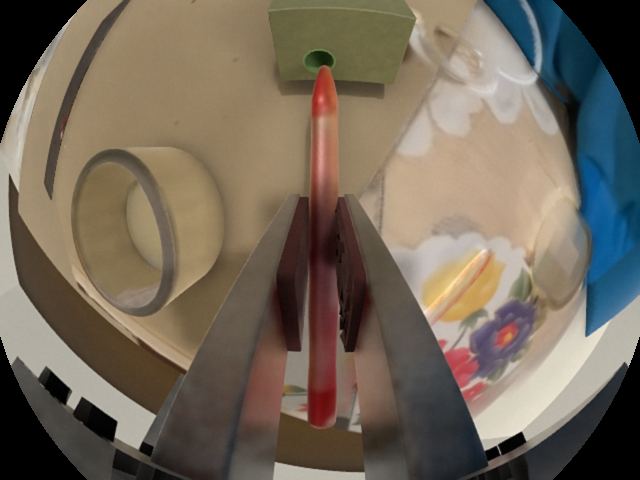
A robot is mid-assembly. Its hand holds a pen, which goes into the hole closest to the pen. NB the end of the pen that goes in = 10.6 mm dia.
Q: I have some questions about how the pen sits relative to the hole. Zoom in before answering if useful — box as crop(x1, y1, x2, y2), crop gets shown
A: crop(260, 0, 400, 140)
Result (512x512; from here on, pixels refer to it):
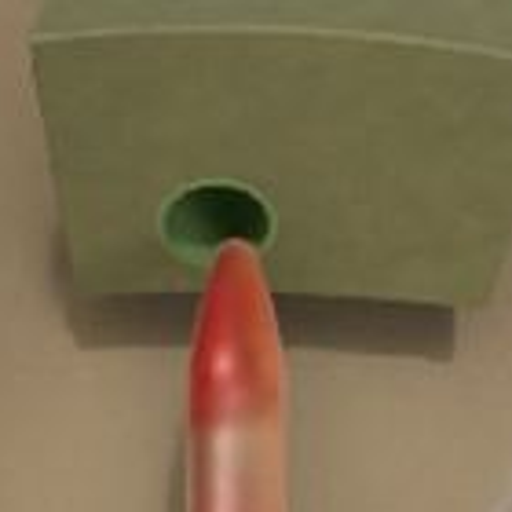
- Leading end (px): x=236, y=250
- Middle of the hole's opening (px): x=216, y=225
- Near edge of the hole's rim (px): x=216, y=184
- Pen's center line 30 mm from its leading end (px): x=236, y=455
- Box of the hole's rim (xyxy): [163, 185, 269, 262]
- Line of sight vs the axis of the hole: 36.1°
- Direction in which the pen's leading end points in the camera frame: [0.01, -1.00, 0.02]
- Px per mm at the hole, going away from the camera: 5.9
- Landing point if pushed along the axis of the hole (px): x=236, y=214
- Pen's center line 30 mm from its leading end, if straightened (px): x=236, y=431
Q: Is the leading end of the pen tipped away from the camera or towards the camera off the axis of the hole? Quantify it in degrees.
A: Towards, 8.3°
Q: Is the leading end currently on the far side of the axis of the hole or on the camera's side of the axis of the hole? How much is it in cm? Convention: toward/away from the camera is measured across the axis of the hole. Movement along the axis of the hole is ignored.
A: Camera's side, 0.2 cm
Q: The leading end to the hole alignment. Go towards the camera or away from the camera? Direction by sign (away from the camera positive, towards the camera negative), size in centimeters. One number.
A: +0.2
